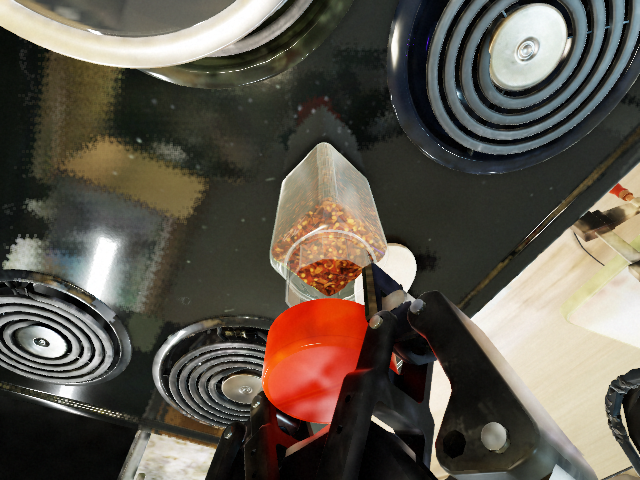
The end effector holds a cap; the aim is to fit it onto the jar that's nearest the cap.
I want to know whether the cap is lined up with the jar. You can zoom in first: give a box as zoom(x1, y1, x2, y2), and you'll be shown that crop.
zoom(220, 250, 430, 460)
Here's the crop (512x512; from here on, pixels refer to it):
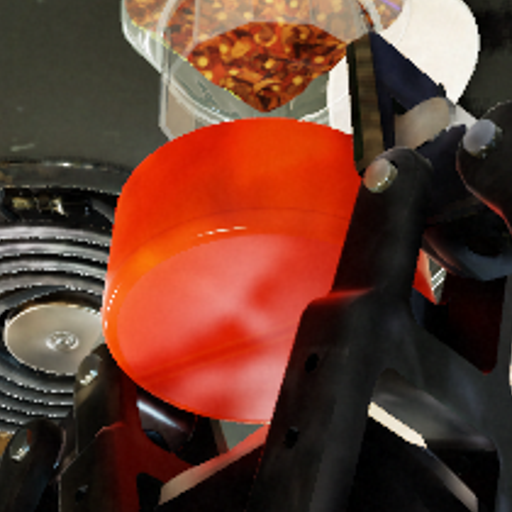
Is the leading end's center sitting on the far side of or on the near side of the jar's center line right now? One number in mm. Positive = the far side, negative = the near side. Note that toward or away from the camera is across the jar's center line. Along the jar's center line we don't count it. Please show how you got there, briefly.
Leading end at (266, 229), jar at (272, 108)
Gap along the axis ≈ 32.9 mm
Pushed straight on, it lands at (261, 109)
Its miss has a component of 0.3 px to the far side
Scale that way ≈ 3.46 px/mm
Offset = 0.3 / 3.46 = 0.1 mm
=> 0.1
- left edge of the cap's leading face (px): (115, 233)
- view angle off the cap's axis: 50°
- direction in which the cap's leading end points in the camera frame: [0.01, -0.56, 0.83]
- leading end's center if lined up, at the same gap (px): (280, 228)
